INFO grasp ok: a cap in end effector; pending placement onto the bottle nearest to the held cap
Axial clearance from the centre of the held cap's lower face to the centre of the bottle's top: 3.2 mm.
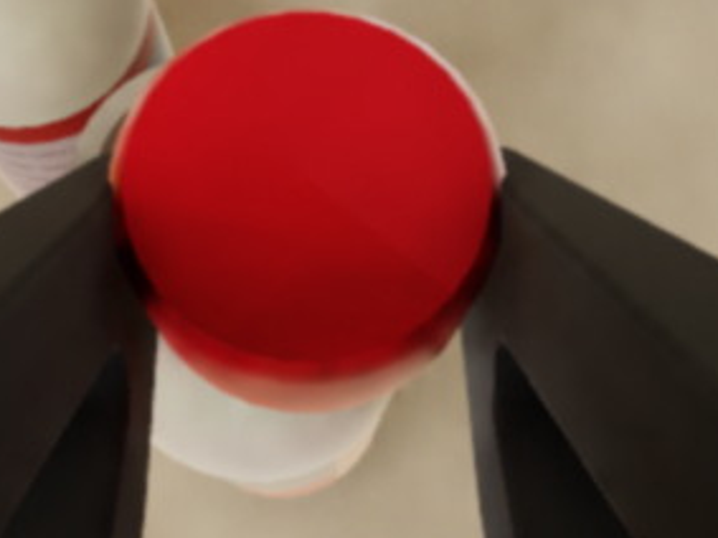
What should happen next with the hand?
Shift the cap 0.0067 m to the left and 0.0079 m away from the viewer. Then guide it straight on.
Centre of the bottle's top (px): (202, 179)
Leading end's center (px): (307, 241)
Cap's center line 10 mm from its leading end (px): (307, 200)
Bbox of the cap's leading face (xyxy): [138, 85, 478, 414]
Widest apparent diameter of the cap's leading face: 341 px
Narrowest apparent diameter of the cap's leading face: 327 px
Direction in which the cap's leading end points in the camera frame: [0.00, 0.29, 0.96]
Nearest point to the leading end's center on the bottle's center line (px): (197, 165)
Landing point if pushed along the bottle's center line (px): (308, 253)
